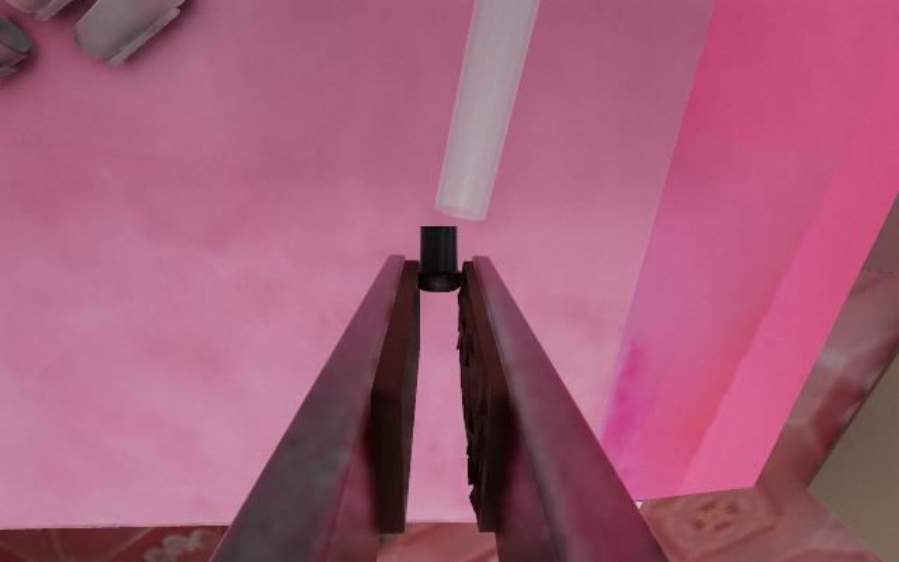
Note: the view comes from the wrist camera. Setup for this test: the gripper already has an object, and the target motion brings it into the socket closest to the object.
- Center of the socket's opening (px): (459, 212)
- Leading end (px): (438, 226)
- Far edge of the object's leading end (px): (440, 225)
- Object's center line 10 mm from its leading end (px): (438, 279)
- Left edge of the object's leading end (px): (419, 226)
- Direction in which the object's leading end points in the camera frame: [0.00, -0.99, -0.15]
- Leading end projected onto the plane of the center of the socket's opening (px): (442, 208)
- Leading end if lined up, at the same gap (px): (456, 229)

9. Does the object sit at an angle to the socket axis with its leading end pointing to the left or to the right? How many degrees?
Left, 12°

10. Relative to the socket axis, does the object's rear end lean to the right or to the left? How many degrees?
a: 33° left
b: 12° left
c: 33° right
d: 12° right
d

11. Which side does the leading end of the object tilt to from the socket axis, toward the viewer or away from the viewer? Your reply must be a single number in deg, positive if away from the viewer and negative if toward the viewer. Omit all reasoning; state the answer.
14

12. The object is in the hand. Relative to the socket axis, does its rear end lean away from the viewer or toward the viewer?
Toward

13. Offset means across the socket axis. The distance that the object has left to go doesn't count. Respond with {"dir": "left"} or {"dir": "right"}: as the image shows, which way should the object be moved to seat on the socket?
{"dir": "right"}
